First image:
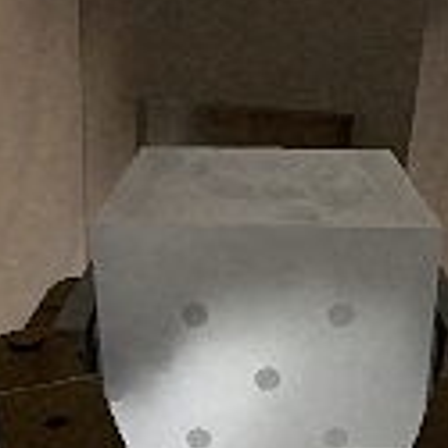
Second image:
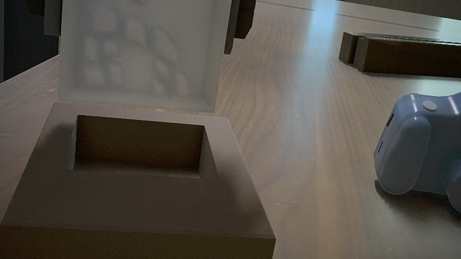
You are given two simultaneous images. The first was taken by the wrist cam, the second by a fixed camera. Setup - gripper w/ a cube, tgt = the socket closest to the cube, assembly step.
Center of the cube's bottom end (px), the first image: (265, 263)
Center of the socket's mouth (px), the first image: (246, 215)
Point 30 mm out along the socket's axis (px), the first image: (245, 256)
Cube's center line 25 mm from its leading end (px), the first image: (266, 309)
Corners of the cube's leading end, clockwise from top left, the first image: (140, 146), (390, 149), (376, 366), (152, 367)
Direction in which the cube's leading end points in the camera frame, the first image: [-0.05, -0.39, 0.92]
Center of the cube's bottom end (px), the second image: (134, 85)
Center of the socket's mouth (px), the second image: (142, 144)
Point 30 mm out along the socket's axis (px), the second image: (149, 70)
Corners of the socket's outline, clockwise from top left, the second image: (77, 114), (204, 125), (219, 179), (60, 169)
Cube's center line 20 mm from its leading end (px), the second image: (140, 33)
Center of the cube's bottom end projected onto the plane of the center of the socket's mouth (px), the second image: (130, 139)
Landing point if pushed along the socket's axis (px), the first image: (264, 233)
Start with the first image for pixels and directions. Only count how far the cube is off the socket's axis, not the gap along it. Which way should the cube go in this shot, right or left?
It should go left.
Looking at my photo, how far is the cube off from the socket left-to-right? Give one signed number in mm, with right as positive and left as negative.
+4 mm
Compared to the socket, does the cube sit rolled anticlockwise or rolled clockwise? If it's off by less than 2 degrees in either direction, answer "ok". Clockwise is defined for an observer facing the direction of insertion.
Anticlockwise
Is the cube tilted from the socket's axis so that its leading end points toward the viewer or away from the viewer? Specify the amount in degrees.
Toward, 1 degree
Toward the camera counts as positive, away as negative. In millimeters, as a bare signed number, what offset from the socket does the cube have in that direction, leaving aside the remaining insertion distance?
-5
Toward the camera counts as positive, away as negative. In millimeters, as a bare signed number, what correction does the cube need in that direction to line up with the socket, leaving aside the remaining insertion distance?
5
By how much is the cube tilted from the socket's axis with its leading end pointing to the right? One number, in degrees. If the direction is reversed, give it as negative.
1
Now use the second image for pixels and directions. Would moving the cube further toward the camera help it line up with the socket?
Yes
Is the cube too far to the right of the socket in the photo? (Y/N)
N
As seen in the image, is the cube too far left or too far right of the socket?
Too far left
